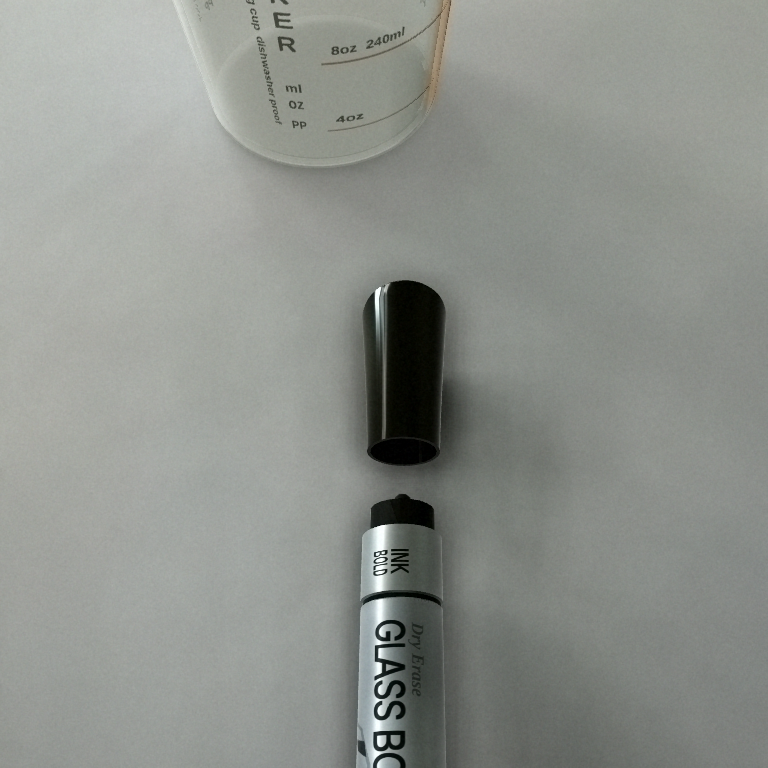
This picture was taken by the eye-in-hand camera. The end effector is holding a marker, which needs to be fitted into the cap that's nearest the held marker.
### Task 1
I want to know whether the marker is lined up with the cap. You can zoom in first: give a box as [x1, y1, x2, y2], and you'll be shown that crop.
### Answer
[260, 360, 630, 730]
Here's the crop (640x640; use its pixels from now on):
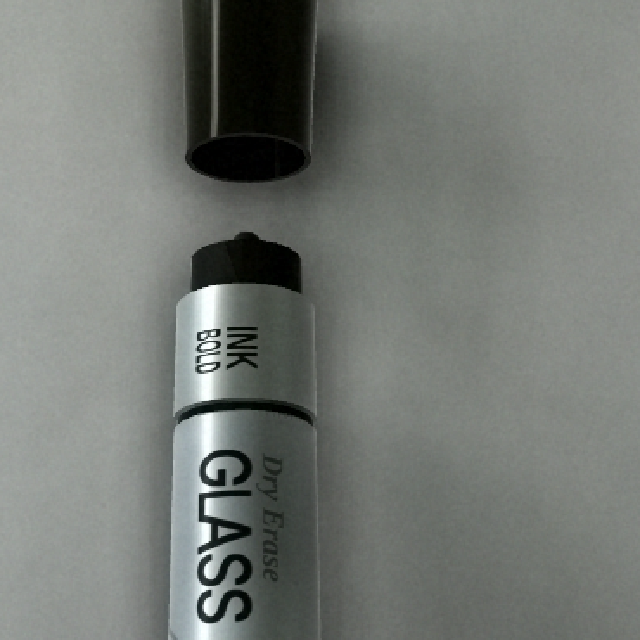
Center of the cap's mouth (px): [248, 158]
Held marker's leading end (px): [246, 231]
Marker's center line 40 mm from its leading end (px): [244, 577]
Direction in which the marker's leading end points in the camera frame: [0.01, -0.86, 0.52]
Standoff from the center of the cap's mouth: 11.6 mm
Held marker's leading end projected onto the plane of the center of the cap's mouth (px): [246, 143]
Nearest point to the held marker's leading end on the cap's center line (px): [247, 245]
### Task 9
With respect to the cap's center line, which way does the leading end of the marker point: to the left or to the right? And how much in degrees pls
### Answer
0°
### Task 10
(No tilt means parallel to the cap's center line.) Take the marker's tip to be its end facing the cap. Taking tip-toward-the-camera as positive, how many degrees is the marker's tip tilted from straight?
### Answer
-3 degrees
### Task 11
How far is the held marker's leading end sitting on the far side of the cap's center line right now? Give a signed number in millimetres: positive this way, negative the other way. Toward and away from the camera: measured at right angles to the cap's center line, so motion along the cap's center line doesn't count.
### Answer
-4.8
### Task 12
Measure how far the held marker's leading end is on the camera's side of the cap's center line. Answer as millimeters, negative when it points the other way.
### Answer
+4.8
